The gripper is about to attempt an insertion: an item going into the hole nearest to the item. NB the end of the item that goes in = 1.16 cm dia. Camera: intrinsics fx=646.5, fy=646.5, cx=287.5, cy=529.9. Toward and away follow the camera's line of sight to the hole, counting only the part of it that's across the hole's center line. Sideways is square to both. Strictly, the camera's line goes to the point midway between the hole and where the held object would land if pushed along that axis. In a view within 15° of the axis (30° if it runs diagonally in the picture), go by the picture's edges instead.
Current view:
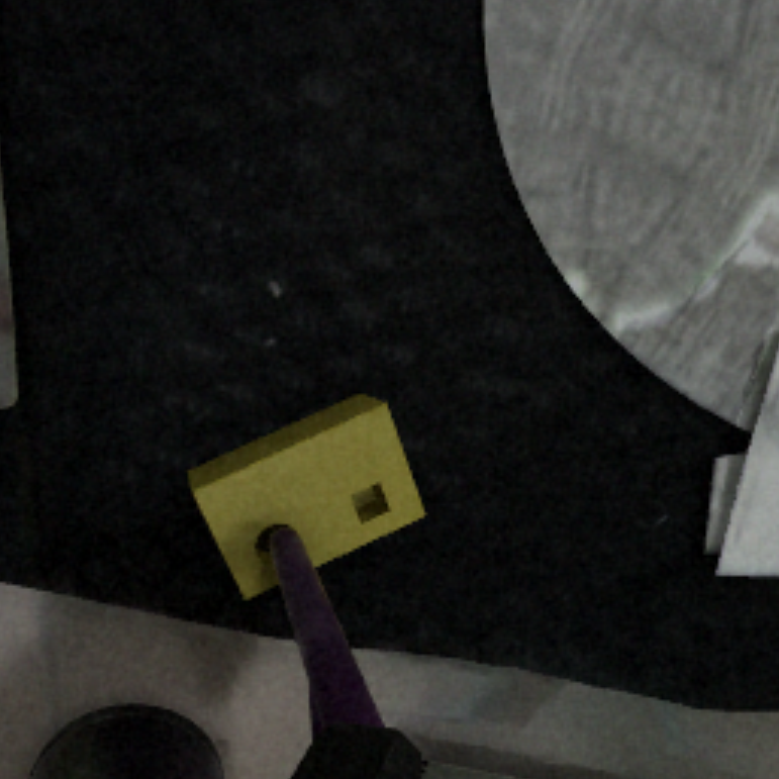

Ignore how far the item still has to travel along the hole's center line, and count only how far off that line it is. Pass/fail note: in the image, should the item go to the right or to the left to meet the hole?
To the left

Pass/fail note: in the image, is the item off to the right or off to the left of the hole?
Off to the right

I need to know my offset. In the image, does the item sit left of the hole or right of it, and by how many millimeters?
Right of it, 2.7 mm

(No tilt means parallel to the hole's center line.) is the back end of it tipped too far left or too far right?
left
